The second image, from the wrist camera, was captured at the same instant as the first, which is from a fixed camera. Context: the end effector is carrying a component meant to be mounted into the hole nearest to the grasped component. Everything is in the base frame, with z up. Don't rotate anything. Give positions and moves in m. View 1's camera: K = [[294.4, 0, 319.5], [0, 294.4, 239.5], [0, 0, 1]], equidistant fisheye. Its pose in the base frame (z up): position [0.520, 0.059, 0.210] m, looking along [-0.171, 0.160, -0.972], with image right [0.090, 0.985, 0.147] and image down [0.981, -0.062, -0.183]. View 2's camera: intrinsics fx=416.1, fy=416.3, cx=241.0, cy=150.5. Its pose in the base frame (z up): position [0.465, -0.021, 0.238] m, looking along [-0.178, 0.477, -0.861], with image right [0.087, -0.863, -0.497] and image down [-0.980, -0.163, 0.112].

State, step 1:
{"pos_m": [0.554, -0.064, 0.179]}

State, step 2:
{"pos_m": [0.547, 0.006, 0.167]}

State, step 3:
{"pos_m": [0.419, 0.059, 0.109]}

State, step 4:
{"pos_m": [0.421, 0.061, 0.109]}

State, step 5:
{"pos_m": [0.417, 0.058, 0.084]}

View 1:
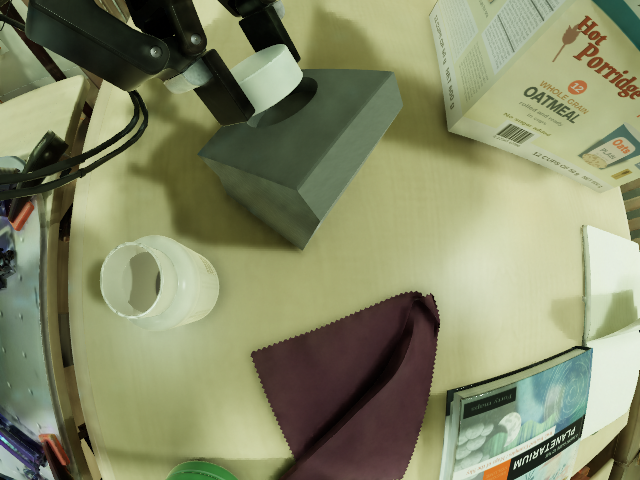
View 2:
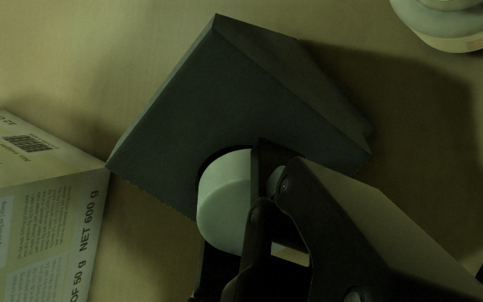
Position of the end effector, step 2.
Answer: [0.547, 0.006, 0.167]
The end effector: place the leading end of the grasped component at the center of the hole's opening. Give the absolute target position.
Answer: [0.415, 0.066, 0.075]
